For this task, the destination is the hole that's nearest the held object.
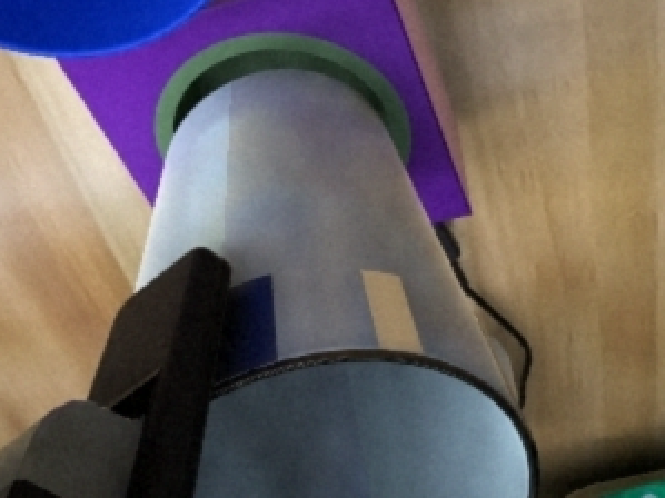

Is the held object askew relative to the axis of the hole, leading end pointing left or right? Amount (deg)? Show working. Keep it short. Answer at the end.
Leading end at (280, 164)
50 mm back along its center line: (295, 294)
If it were straight, that would be at (251, 324)
The difference has a component of 37.2 px right
At about 4.5 px/mm, that's 37.2 / 4.5 = 8.3 mm
Its tail end leans asin(8.3 / 50) = 10° that way, so its leading end points left
Answer: Left, 10 deg
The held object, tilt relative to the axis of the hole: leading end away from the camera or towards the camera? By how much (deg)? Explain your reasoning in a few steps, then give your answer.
Leading end at (280, 164)
50 mm back along its center line: (295, 294)
If it were straight, that would be at (251, 324)
The difference has a component of 29.6 px towards the camera
At about 2.96 px/mm, that's 29.6 / 2.96 = 10.0 mm
Its tail end leans asin(10.0 / 50) = 12° that way, so its leading end points away from the camera
Answer: Away, 12 deg
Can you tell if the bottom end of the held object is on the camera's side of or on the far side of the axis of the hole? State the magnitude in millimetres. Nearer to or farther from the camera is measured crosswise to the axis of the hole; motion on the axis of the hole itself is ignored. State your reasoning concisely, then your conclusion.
Leading end at (280, 164), hole at (283, 141)
Gap along the axis ≈ 9.0 mm
Pushed straight in, it lands at (284, 143)
Its miss has a component of 1.9 px away from the camera
Scale that way ≈ 2.52 px/mm
Offset = 1.9 / 2.52 = 0.8 mm
Answer: Far side, 0.8 mm
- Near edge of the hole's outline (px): (300, 51)
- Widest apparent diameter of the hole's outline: 220 px
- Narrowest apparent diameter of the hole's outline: 169 px
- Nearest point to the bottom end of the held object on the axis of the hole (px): (279, 162)
